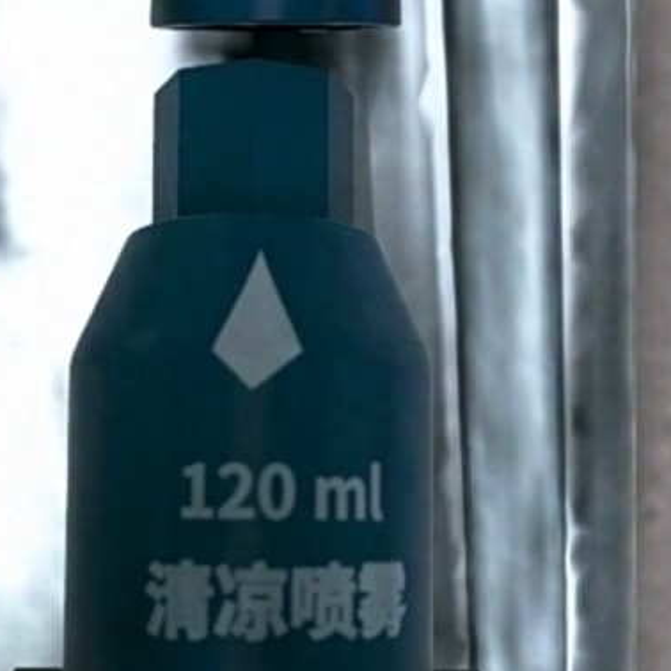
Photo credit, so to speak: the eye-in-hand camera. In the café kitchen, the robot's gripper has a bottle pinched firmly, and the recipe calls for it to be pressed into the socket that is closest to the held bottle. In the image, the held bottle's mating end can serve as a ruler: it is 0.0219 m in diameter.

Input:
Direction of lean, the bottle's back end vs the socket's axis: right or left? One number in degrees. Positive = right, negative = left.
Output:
-1
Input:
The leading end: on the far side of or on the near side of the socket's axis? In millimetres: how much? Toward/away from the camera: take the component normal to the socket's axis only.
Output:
Can't tell exactly from this view: probably between 5 mm to the near side and 20 mm to the far side. A closer look or another angle would help.
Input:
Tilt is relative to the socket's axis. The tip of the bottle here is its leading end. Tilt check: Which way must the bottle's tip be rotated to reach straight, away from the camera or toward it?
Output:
The tip must be rotated 20° toward the camera.
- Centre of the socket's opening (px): [275, 27]
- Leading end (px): [253, 94]
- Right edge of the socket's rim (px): [382, 27]
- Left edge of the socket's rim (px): [168, 28]
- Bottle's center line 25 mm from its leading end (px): [251, 303]
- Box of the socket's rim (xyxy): [170, 24, 382, 31]
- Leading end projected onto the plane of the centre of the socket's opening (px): [253, 28]
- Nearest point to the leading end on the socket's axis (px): [275, 94]
